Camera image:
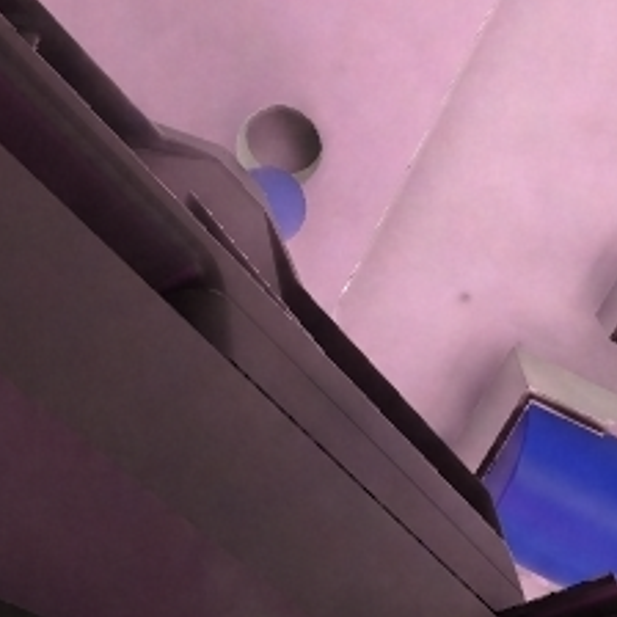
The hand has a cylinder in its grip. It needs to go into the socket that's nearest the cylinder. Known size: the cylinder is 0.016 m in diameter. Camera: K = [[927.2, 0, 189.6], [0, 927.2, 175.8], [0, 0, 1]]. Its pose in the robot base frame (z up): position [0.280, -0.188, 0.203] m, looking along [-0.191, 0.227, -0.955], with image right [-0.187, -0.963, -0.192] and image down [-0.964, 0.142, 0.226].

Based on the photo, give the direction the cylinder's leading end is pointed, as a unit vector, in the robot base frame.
[-0.17, -0.15, -0.97]
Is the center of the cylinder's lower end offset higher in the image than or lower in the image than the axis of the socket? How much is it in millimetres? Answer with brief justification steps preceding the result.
Leading end at (267, 205), socket at (278, 148)
Gap along the axis ≈ 4.9 mm
Pushed straight in, it lands at (270, 199)
Its miss has a component of 51.7 px down in the image
Scale that way ≈ 4.84 px/mm
Offset = 51.7 / 4.84 = 10.7 mm
Answer: lower, 10.7 mm
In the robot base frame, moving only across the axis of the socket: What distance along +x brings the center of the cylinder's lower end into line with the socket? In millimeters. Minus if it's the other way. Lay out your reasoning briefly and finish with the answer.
Move right ≈ 1.5 mm, along [-0.19, -0.98, 0.00]
Move down in the image ≈ -10.7 mm, along [-0.98, 0.19, 0.00]
x: 1.5 × -0.19 + -10.7 × -0.98 = 10.2 mm
Answer: 10.2
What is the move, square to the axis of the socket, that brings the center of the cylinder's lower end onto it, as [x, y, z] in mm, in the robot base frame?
[10.2, -3.5, 0.0]
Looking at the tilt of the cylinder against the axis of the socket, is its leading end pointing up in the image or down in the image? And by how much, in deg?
Unclear from this view: somewhere between 3° up and 34° down. A closer look or another angle would help.
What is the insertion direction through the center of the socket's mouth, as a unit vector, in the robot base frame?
[0.00, 0.00, -1.00]
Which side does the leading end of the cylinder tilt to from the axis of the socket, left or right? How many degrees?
Hard to tell from this view: probably between 14° left and 23° right. I'd look again from closer, or from another side.
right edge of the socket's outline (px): (321, 150)
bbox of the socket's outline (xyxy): [237, 107, 321, 188]
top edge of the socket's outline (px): (279, 106)
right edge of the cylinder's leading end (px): (307, 208)
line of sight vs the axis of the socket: 13°
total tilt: 13°
